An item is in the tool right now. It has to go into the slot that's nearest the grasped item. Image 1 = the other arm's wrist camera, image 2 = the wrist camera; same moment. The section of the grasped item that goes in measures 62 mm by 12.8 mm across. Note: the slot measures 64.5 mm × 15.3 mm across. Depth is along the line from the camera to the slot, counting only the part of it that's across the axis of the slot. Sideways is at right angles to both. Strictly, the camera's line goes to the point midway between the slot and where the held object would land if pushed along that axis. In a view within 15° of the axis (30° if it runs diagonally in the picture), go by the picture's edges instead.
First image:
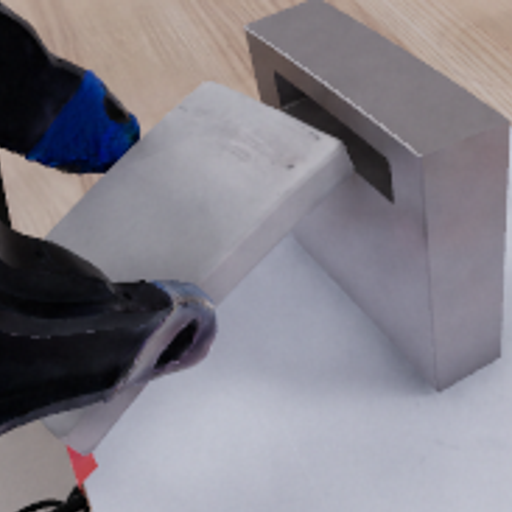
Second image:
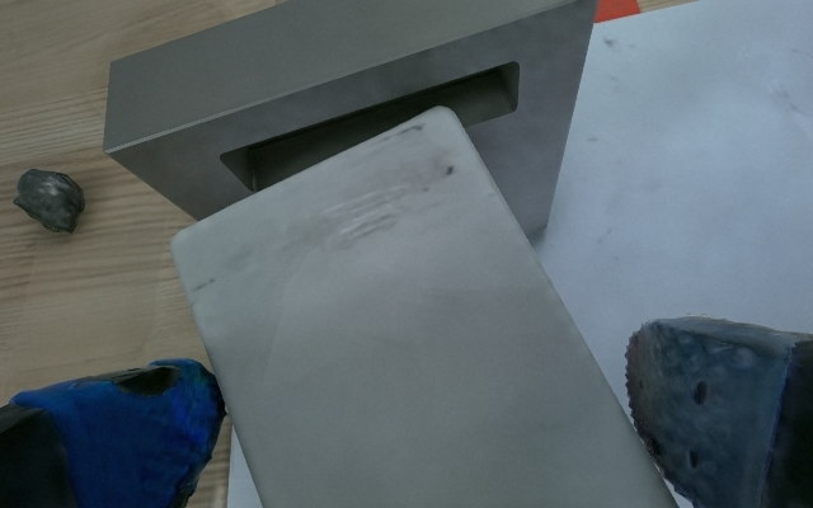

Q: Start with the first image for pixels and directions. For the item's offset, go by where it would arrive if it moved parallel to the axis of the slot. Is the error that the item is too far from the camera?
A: Yes
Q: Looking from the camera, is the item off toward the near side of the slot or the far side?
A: Far side
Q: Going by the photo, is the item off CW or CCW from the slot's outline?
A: It's off 3° CW.
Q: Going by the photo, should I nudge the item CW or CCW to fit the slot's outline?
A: Nudge it 3° CCW.
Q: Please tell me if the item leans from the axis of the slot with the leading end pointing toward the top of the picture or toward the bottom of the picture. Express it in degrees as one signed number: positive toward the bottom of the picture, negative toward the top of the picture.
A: -17
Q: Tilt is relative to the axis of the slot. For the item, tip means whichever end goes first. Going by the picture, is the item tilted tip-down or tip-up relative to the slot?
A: tip-up
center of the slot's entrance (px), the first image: x=329, y=130
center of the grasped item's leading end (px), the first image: x=279, y=118
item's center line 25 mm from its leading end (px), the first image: x=213, y=177
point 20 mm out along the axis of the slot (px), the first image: x=263, y=161
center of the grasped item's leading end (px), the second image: x=314, y=176
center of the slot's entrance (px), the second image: x=373, y=132
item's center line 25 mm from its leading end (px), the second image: x=364, y=282
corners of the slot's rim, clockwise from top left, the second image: x=215, y=155, x=520, y=58, x=517, y=111, x=252, y=193
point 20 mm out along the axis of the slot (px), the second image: x=391, y=209
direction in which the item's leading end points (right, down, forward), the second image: [-0.43, -0.87, 0.22]
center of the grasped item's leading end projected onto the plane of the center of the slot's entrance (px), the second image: x=309, y=146
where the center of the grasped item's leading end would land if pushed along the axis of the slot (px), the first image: x=304, y=107
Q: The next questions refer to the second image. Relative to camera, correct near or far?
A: Near
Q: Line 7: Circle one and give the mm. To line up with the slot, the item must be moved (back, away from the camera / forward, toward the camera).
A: Forward, toward the camera, 1.1 mm
